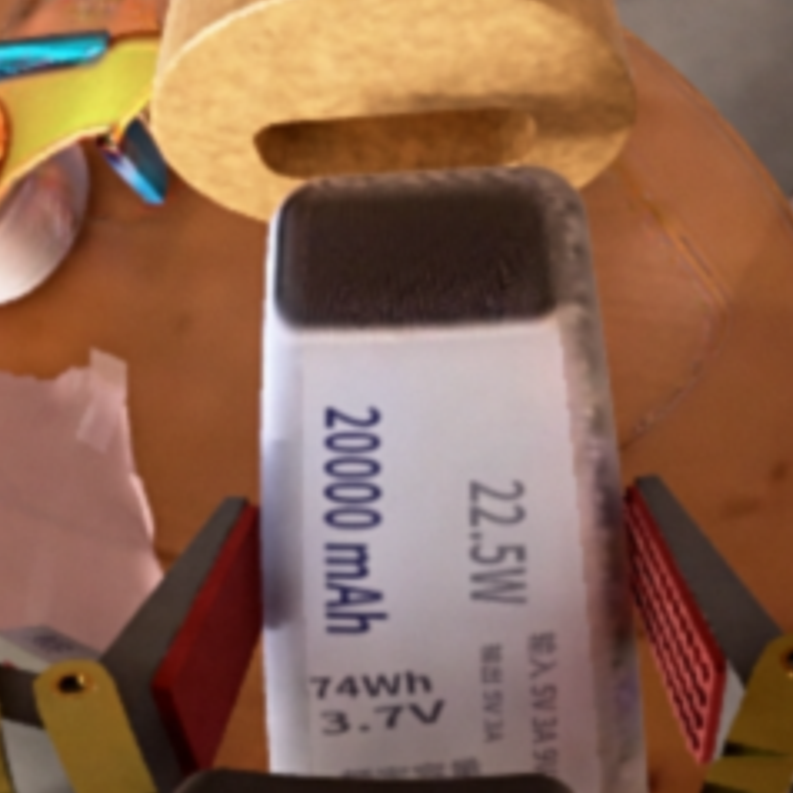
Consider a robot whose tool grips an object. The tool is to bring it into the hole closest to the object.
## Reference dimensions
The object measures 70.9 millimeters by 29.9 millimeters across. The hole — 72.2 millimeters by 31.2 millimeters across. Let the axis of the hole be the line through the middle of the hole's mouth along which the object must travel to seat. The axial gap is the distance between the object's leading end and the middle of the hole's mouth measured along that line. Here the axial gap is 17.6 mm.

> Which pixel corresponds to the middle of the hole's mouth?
x=394, y=146
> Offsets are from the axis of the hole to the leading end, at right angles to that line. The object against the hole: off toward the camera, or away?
toward the camera
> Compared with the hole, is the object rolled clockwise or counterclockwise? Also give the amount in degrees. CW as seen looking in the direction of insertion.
0 degrees
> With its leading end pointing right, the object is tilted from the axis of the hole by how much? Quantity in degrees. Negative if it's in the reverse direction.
1
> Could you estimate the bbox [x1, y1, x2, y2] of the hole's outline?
[254, 107, 535, 179]
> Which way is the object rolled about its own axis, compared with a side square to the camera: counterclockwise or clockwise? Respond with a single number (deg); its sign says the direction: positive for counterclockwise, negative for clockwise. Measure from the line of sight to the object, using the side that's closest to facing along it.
2
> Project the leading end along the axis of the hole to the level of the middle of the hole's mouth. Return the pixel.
x=423, y=123
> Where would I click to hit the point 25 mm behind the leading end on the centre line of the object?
x=431, y=288
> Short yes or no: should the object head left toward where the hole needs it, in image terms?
Yes
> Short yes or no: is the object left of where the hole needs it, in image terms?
No
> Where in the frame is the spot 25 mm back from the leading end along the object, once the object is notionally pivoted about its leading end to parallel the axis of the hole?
x=432, y=289
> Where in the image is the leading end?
x=426, y=187
